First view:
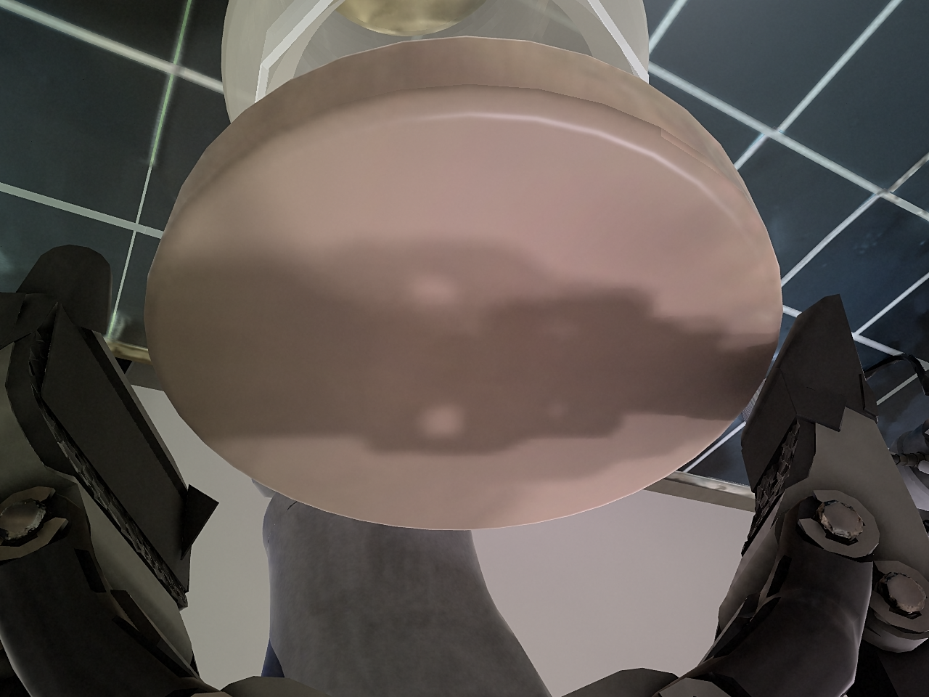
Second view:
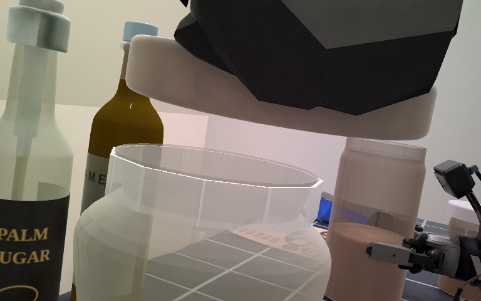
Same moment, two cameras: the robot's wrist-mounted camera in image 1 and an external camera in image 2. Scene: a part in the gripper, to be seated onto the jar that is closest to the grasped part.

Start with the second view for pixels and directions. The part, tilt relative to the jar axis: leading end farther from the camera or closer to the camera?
farther

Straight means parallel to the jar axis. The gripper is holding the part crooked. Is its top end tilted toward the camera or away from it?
toward

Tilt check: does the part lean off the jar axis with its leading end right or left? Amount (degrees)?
left, 1 deg
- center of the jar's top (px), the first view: (454,169)
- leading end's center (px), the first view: (463,315)
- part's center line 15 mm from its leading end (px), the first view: (465,375)
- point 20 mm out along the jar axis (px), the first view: (466,231)
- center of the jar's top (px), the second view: (217,163)
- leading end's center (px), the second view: (273,108)
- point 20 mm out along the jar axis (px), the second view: (225,109)
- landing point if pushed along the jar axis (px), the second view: (264,170)
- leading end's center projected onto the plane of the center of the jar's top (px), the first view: (451,240)
